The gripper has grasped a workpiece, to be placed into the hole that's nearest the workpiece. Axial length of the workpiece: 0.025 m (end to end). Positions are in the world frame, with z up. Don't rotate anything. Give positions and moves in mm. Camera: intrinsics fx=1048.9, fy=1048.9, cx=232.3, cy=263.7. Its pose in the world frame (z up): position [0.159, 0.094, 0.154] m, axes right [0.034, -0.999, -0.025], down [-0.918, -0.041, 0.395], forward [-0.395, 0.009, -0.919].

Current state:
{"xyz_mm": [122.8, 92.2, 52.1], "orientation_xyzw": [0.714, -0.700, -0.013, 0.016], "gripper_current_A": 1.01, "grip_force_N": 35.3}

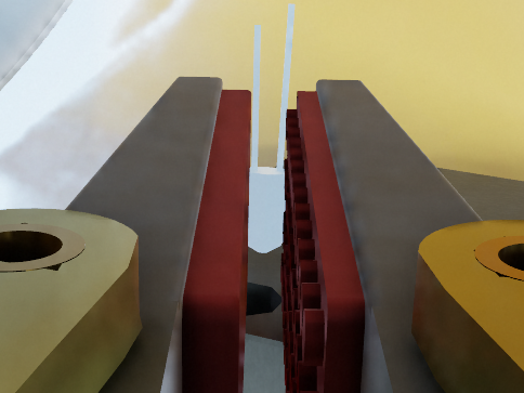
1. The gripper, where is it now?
[122.8, 92.2, 52.1]

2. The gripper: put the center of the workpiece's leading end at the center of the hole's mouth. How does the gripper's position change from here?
[-8.4, 1.9, -6.4]
